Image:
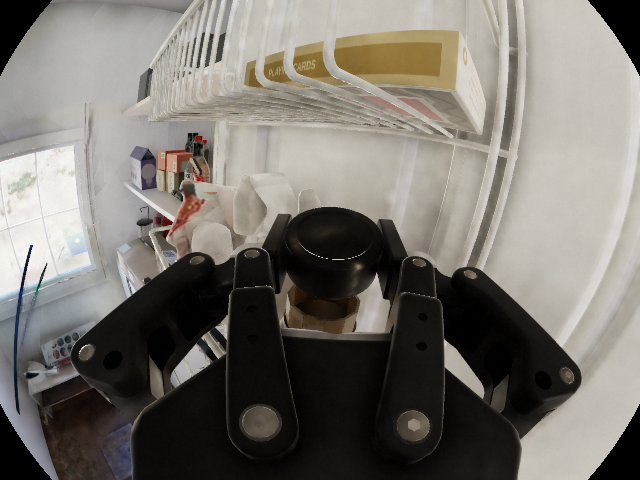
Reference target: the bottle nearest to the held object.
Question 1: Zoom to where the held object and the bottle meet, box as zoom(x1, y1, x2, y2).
zoom(240, 190, 400, 350)
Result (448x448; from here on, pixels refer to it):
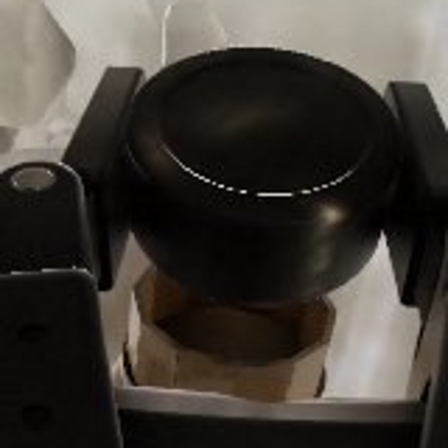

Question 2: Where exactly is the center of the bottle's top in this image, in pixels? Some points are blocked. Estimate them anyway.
(236, 300)

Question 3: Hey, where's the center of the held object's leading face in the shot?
(256, 204)

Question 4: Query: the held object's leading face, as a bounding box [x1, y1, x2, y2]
[128, 124, 382, 306]

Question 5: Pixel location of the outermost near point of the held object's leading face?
(241, 306)

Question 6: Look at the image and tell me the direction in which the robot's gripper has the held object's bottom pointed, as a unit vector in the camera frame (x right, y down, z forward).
[-0.03, 0.77, 0.63]

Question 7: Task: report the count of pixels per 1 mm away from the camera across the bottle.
3.1

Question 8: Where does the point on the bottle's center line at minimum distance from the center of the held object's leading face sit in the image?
(253, 203)

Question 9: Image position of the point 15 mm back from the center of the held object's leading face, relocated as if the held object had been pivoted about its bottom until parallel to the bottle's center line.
(270, 123)

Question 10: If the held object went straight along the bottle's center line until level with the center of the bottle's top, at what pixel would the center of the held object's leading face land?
(238, 300)

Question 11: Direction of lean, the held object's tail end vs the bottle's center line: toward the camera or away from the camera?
toward

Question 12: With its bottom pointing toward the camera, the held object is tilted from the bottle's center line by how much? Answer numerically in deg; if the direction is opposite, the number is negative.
-17

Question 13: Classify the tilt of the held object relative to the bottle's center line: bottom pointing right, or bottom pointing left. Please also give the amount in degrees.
right, 3°

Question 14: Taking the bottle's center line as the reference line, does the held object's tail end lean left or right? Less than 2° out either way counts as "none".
left

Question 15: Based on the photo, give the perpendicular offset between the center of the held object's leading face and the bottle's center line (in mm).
1 mm
